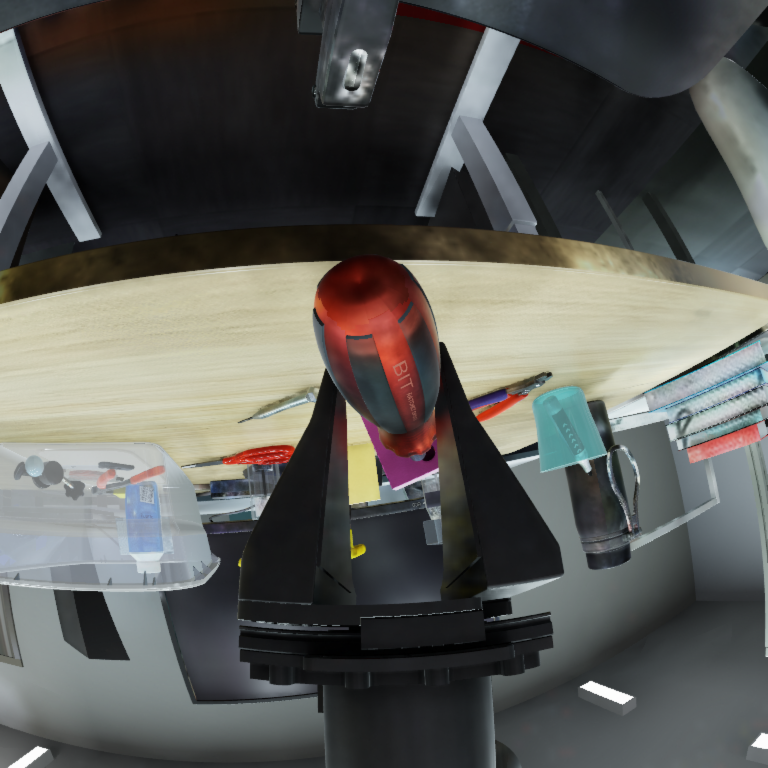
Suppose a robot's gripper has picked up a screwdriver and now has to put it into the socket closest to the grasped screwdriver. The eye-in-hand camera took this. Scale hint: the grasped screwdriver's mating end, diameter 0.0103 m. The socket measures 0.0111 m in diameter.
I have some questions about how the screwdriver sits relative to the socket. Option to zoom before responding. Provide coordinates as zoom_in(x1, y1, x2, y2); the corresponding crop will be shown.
zoom_in(370, 400, 470, 500)
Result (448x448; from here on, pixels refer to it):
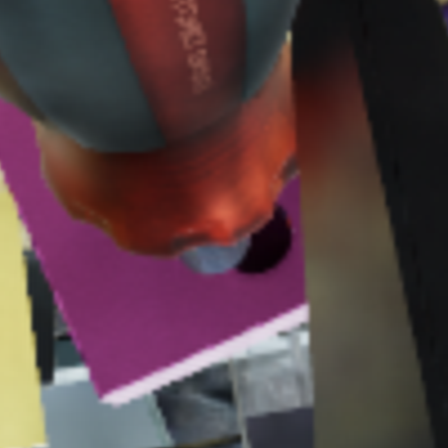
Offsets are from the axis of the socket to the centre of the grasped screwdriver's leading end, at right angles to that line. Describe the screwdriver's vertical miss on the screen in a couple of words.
Too far down
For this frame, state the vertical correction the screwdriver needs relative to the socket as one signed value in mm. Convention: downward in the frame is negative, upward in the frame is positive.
+2.1 mm
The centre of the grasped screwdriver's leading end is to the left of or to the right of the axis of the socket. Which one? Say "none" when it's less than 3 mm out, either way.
Left
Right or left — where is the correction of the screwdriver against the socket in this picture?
Right
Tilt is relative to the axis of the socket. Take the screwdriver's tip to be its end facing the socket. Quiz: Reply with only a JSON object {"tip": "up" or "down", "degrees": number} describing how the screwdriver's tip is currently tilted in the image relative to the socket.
{"tip": "down", "degrees": 5}
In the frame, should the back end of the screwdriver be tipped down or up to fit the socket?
down
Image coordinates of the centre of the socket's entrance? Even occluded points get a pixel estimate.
(252, 234)
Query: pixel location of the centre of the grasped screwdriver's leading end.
(211, 236)
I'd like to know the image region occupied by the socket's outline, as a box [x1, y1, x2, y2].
[212, 195, 292, 274]
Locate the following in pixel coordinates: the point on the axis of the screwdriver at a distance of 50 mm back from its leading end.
(175, 129)
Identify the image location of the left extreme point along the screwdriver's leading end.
(171, 237)
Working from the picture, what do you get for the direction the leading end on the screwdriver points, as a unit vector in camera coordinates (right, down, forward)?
[0.15, 0.39, 0.91]
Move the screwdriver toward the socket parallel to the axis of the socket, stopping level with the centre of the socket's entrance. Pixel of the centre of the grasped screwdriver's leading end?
(218, 250)
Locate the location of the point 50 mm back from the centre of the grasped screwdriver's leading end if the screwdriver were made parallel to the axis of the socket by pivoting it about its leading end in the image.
(177, 173)
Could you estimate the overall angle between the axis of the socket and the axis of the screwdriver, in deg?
5 degrees
